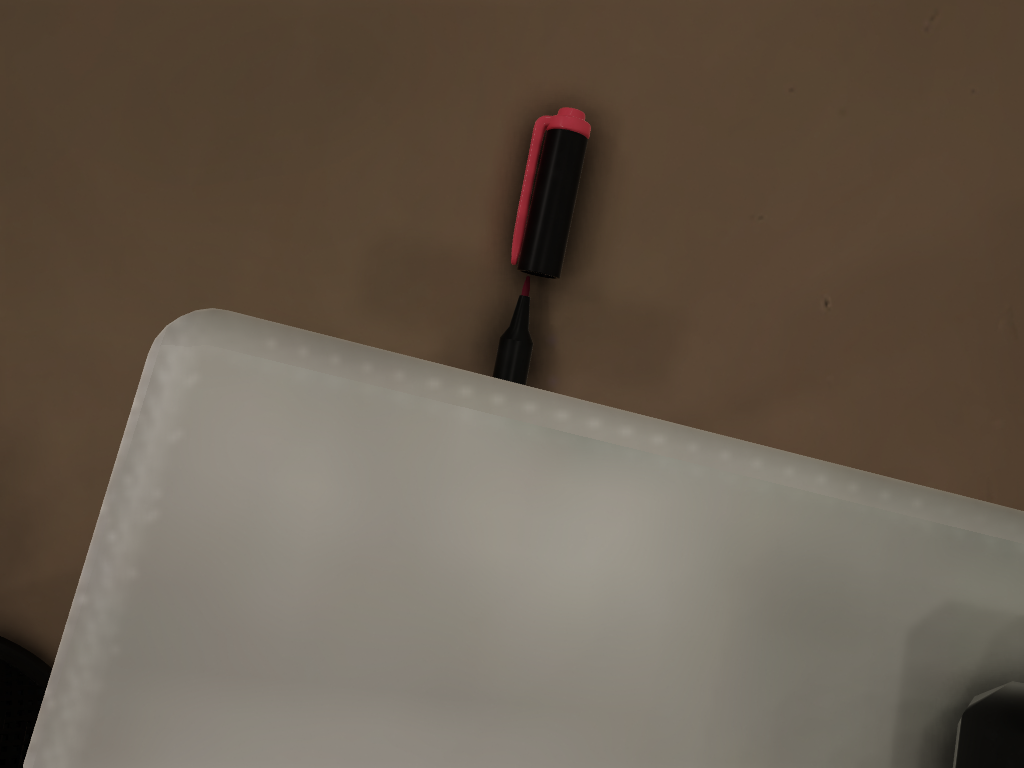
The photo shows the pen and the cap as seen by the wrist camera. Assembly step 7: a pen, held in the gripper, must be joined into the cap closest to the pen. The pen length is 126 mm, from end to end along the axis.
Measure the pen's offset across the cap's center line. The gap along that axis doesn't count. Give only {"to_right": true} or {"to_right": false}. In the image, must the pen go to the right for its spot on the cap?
{"to_right": true}

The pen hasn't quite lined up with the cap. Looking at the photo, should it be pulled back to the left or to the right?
It should be pulled back to the right.

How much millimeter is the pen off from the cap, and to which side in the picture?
2.2 mm to the left
